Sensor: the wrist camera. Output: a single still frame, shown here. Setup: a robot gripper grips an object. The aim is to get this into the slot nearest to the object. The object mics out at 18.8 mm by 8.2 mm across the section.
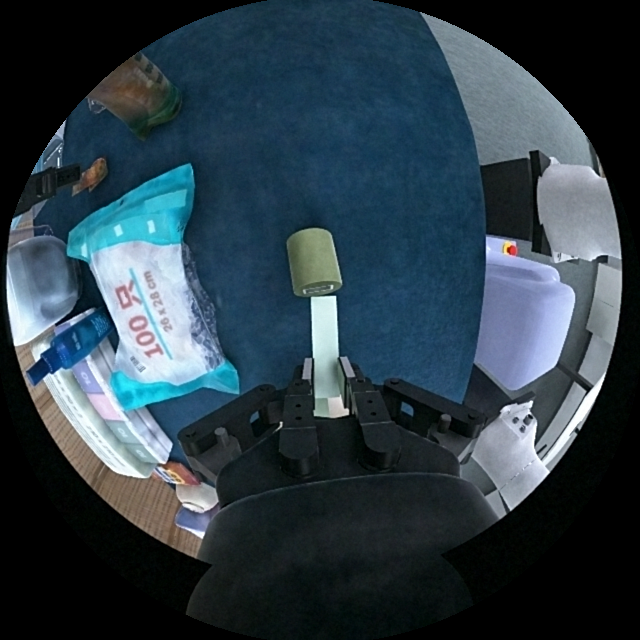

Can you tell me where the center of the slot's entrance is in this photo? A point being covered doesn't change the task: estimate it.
[318, 289]
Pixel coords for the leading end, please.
[323, 297]
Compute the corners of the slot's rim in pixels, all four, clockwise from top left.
[305, 289], [331, 285], [330, 289], [306, 293]
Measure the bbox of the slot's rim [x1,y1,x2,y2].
[305, 285, 331, 293]
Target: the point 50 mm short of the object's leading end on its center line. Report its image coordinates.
[325, 362]
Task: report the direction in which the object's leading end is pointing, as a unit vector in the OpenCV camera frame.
[-0.04, -0.99, 0.14]
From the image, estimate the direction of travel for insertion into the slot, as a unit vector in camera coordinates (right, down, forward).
[-0.17, -0.97, 0.15]
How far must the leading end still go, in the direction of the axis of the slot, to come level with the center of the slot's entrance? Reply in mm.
8.6 mm
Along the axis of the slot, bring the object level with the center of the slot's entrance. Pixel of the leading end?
[321, 287]
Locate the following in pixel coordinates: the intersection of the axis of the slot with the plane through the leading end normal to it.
[320, 299]
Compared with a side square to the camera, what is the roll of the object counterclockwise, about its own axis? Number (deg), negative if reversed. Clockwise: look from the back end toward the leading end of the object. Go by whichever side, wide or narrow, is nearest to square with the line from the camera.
-3
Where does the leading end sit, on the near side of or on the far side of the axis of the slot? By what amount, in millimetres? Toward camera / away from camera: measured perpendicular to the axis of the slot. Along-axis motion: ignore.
Hard to tell from this view: probably between 8.0 mm to the near side and 4.0 mm to the far side. A closer look or another angle would help.
